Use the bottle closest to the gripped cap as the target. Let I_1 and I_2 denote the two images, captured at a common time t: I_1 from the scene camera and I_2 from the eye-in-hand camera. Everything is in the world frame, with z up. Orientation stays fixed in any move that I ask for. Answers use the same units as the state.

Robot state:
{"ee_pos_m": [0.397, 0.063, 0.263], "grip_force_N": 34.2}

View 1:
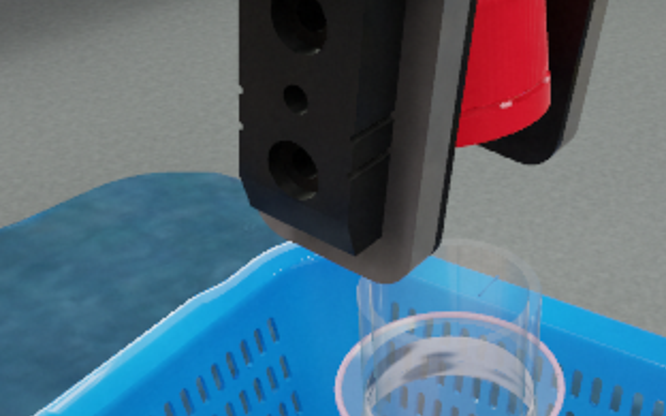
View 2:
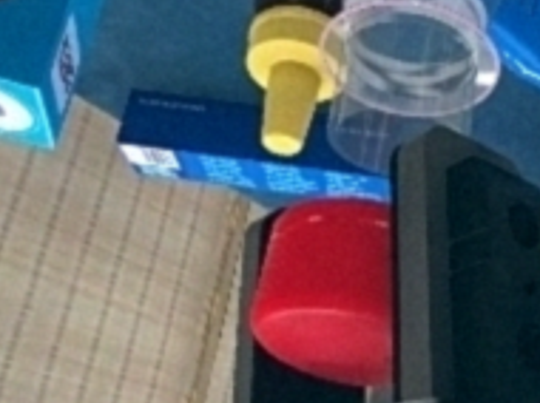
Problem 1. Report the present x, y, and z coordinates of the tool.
[0.397, 0.063, 0.263]
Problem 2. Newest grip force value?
34.2 N
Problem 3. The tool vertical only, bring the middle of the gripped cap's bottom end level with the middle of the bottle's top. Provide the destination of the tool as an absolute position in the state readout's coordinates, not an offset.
[0.397, 0.063, 0.239]
